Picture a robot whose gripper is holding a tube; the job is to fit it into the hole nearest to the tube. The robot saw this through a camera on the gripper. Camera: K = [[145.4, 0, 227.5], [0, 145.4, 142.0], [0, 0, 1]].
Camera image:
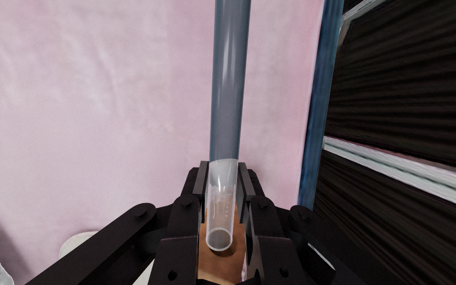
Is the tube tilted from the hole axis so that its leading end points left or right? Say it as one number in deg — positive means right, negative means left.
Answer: 5
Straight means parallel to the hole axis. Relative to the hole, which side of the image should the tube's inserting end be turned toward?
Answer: Left
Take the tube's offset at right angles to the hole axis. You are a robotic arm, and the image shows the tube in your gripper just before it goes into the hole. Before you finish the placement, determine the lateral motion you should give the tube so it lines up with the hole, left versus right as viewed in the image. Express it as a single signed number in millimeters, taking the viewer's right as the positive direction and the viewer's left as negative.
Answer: +3.3 mm
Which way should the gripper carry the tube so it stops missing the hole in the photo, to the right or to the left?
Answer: It should carry it to the right.
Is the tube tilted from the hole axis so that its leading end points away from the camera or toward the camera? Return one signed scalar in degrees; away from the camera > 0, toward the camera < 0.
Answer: 0
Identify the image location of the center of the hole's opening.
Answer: (222,242)
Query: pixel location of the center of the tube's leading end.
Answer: (219,239)
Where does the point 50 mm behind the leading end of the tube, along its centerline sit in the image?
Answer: (222,180)
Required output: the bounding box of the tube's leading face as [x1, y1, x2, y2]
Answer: [205, 228, 232, 251]
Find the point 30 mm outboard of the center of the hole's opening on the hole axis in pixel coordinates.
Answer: (228,209)
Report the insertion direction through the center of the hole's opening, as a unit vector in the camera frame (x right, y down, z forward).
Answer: [-0.15, 0.97, 0.21]
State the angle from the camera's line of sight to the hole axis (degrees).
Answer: 43°
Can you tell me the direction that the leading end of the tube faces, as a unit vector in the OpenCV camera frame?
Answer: [-0.06, 0.98, 0.20]
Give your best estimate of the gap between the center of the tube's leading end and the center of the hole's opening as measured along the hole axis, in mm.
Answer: 2.0 mm
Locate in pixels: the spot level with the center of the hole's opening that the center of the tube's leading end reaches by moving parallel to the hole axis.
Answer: (218,241)
